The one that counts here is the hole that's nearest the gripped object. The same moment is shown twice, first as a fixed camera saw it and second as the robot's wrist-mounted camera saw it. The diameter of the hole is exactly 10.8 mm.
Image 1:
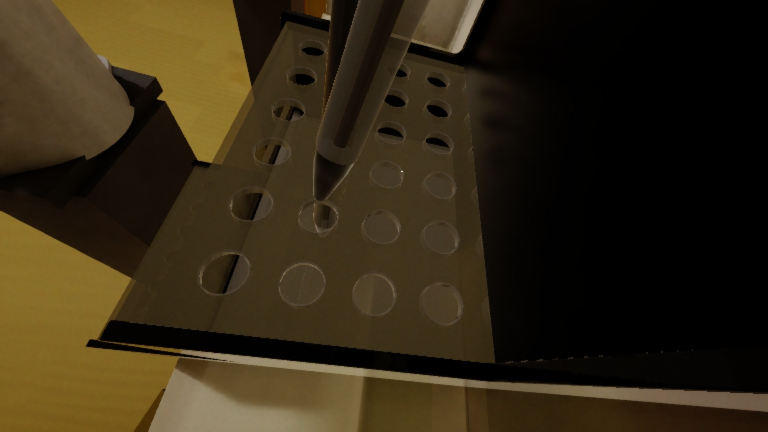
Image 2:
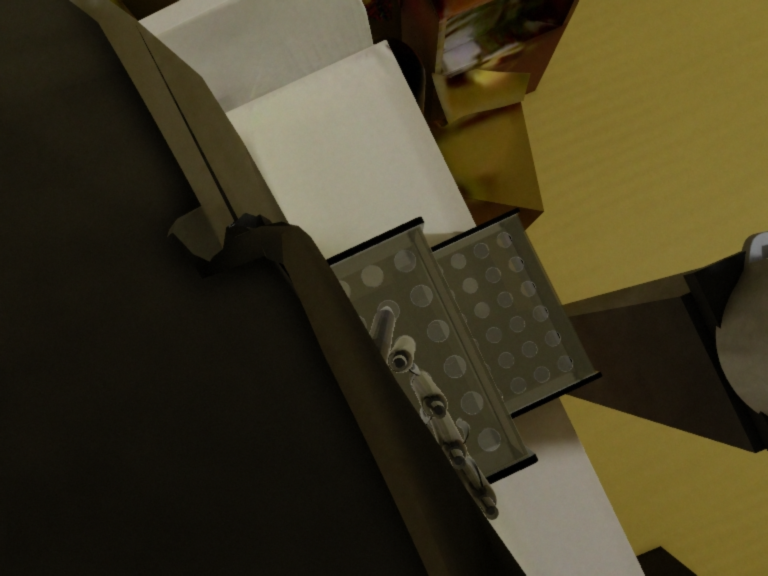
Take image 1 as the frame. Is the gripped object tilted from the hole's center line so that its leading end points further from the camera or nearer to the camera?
nearer
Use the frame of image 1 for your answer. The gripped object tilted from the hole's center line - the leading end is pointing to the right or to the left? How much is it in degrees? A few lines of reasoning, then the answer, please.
Leading end at (319, 198)
30 mm back along its center line: (360, 90)
If it were straight, that would be at (321, 105)
The difference has a component of 40.1 px to the right
At about 5.44 px/mm, that's 40.1 / 5.44 = 7.4 mm
Its back end leans asin(7.4 / 30) = 14° that way, so its leading end points to the left
=> 14° left
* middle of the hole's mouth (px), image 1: (318, 215)
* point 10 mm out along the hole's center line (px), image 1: (319, 196)
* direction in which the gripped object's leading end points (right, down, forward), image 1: [-0.41, 0.68, 0.60]
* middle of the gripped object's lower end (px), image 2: (387, 309)
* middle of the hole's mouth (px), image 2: (388, 311)
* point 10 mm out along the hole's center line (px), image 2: (387, 309)
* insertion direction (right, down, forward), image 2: [0.04, 0.10, 0.99]
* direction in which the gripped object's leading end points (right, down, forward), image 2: [0.08, -0.28, 0.96]
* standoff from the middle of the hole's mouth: 9.9 mm
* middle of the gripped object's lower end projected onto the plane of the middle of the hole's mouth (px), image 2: (388, 310)
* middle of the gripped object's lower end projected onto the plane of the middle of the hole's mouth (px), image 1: (318, 216)
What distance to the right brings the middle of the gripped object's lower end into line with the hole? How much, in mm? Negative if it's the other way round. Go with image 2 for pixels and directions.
0.3
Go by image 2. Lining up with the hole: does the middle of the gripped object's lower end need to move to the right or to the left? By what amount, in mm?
0.3 mm right
